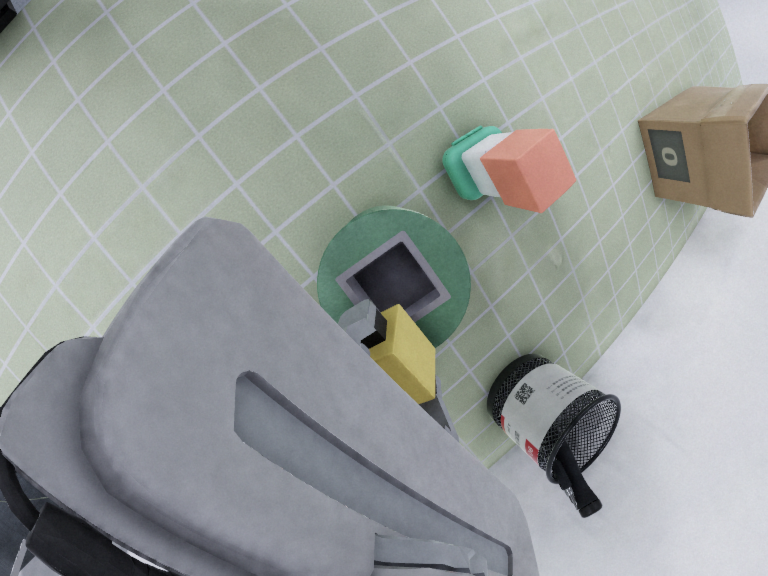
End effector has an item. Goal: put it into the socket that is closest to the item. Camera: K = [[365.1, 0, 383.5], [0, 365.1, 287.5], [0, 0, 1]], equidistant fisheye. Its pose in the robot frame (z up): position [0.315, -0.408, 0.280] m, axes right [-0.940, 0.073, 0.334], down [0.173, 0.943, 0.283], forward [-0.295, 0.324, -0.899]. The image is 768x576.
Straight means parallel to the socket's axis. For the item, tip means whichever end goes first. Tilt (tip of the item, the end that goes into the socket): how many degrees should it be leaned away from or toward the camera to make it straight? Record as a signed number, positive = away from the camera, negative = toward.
21°
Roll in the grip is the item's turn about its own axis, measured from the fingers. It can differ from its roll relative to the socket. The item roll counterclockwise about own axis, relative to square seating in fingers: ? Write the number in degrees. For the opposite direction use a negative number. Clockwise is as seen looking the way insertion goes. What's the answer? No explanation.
-1
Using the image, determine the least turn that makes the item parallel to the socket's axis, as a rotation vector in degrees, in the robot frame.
[19, -5, -8]
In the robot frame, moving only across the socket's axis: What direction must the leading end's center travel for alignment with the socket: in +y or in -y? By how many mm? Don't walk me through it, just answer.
-y, 24.4 mm
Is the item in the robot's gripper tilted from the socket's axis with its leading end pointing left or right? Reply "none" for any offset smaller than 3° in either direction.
none
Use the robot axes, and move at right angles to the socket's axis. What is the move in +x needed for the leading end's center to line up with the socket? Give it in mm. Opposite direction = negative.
-3.8
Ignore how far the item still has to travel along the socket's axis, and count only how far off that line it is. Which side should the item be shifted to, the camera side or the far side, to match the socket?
The camera side, 24.6 mm.
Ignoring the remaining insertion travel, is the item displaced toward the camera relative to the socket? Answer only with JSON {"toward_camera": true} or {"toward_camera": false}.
{"toward_camera": false}
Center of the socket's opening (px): (393, 288)
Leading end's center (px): (389, 339)
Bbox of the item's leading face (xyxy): [342, 302, 436, 370]
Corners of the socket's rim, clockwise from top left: (345, 280), (401, 240), (441, 295), (385, 333)
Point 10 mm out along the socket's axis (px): (392, 292)
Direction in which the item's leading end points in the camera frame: [0.13, -0.56, 0.82]
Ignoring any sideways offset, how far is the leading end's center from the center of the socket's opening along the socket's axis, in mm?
Hard to tell from nearly end-on: probably 2 to 22 mm. A side view would help.
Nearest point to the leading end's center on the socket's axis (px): (392, 292)
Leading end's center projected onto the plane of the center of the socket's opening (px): (390, 333)
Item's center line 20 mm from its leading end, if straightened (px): (387, 355)
